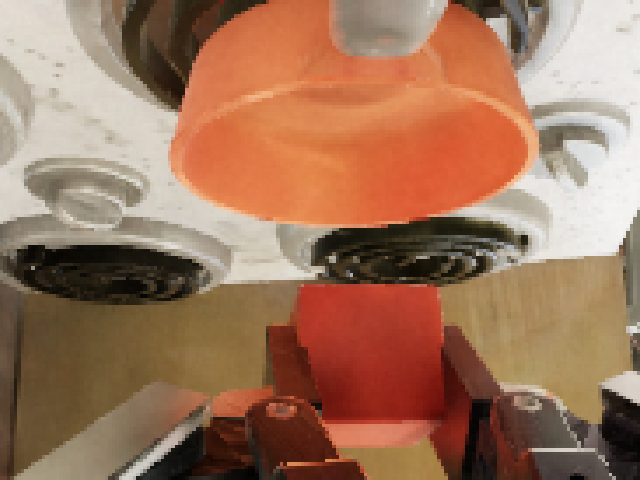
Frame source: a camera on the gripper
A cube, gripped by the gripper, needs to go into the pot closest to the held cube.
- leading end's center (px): (358, 307)
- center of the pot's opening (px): (355, 168)
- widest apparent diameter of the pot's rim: 345 px
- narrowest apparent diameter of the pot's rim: 136 px
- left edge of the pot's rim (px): (184, 174)
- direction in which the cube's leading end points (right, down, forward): [0.01, -0.88, 0.48]
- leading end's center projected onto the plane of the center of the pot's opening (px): (354, 162)
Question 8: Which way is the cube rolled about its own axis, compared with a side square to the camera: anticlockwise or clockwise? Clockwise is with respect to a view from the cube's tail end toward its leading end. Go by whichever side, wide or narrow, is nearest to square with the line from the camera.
clockwise
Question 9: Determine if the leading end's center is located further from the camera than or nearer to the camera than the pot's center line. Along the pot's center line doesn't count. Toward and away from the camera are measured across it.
nearer
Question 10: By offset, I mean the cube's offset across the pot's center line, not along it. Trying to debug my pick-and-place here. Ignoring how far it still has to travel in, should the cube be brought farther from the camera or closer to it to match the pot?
Farther
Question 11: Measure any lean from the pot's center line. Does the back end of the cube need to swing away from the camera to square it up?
Yes
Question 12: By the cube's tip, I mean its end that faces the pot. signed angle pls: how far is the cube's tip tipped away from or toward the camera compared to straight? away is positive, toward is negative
+8°
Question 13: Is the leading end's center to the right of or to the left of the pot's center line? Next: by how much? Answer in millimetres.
left, 0.1 mm
